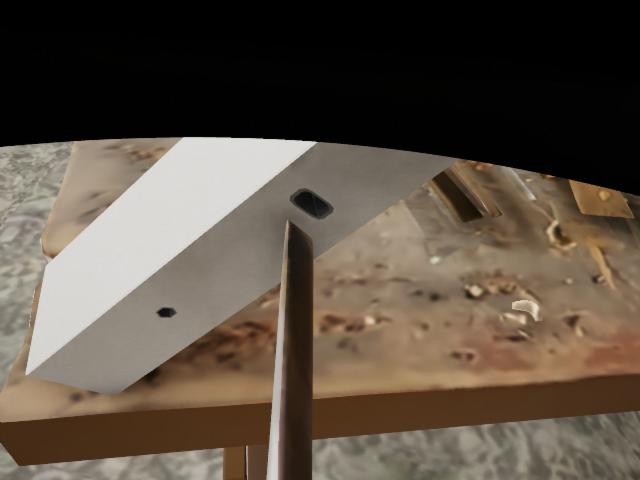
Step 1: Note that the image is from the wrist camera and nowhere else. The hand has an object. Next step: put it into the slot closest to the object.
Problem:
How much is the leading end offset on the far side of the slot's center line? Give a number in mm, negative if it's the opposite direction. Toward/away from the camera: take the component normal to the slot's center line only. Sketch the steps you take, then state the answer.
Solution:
Leading end at (300, 229), slot at (312, 204)
Gap along the axis ≈ 8.0 mm
Pushed straight in, it lands at (295, 206)
Its miss has a component of 1.8 px closer to the camera
Scale that way ≈ 2.76 px/mm
Offset = 1.8 / 2.76 = 0.7 mm
Answer: -0.7

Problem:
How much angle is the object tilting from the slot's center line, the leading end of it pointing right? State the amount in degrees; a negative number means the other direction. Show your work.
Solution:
Leading end at (300, 229)
50 mm back along its center line: (291, 436)
If it were straight, that would be at (342, 433)
The difference has a component of 50.6 px left
At about 5.57 px/mm, that's 50.6 / 5.57 = 9.1 mm
Its rear end leans asin(9.1 / 50) = 10° that way, so its leading end points right
Answer: 10

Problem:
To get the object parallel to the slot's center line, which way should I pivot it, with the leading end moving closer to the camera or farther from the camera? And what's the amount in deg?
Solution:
Closer, 2 deg

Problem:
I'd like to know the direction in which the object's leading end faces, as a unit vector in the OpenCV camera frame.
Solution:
[0.01, -0.75, 0.66]

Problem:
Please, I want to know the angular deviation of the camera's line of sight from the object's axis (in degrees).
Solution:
48 deg

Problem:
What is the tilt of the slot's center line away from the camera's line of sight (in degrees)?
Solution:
46 deg

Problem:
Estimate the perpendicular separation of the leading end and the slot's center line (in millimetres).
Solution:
4.3 mm
